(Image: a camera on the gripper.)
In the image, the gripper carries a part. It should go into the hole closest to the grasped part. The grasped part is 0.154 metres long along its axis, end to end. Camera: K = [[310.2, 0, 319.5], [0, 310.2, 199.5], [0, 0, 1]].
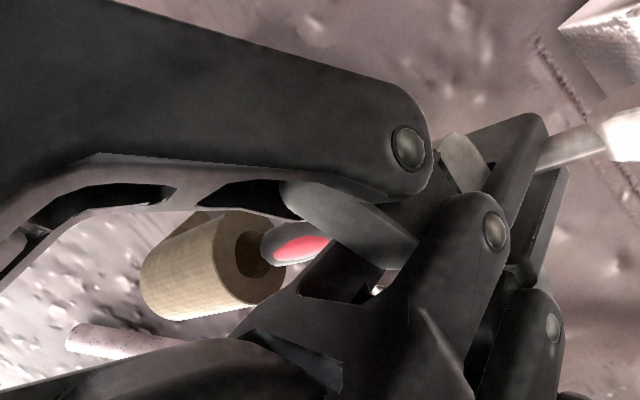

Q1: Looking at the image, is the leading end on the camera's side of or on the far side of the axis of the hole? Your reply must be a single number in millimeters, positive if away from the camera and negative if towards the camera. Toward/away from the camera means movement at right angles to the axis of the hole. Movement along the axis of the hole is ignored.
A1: 6.2

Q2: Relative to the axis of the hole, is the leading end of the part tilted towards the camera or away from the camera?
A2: away

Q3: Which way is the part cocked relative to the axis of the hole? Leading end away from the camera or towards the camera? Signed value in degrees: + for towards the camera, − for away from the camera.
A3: -12
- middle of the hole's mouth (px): (254, 254)
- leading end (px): (268, 250)
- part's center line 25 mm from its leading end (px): (302, 238)
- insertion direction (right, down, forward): [-0.80, 0.31, 0.52]
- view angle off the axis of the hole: 44°
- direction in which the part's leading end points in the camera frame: [-0.67, 0.30, 0.68]
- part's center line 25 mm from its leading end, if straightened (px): (310, 236)
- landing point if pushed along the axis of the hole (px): (263, 251)
